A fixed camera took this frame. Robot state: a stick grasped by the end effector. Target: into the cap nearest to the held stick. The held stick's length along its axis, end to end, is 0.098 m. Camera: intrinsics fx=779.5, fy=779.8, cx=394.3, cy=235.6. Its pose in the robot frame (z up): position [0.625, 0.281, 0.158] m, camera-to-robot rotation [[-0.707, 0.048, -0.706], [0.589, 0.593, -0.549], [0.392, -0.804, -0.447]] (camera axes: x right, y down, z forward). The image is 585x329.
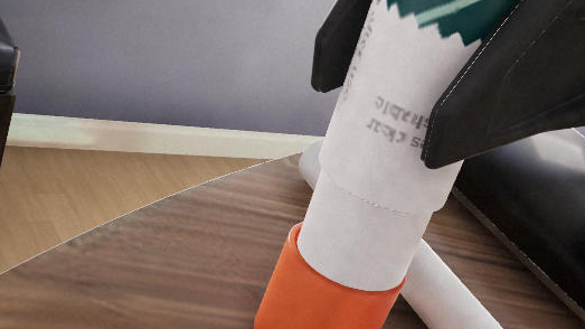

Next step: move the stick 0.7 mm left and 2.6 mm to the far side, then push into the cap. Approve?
No. Swing the stick's tail end 3 deg right, pivoting on its bottom. Then make that move, and guide it straight in.

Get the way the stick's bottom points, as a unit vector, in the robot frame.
[-0.04, 0.03, -1.00]

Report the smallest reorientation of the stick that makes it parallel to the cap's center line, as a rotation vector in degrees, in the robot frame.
[-2, -2, 0]

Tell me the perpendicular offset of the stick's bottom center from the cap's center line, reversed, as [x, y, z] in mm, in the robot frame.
[-1.5, -2.2, 0.0]

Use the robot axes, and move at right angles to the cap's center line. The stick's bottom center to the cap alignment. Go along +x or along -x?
-x

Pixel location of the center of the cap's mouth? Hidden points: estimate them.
(348, 255)

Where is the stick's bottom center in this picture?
(351, 256)

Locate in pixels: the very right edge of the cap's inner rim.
(400, 279)

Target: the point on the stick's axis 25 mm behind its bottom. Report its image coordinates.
(392, 151)

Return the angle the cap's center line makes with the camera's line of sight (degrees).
61 deg

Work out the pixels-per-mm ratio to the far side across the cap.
2.3

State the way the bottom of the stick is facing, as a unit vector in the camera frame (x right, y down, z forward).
[-0.34, 0.82, 0.46]

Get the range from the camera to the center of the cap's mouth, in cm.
16.6 cm

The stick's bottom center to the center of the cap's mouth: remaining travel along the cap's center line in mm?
1.6 mm

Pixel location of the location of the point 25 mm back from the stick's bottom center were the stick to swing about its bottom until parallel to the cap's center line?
(399, 153)

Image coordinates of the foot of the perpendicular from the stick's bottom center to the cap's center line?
(351, 249)

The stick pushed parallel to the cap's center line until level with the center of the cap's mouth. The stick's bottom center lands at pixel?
(348, 262)
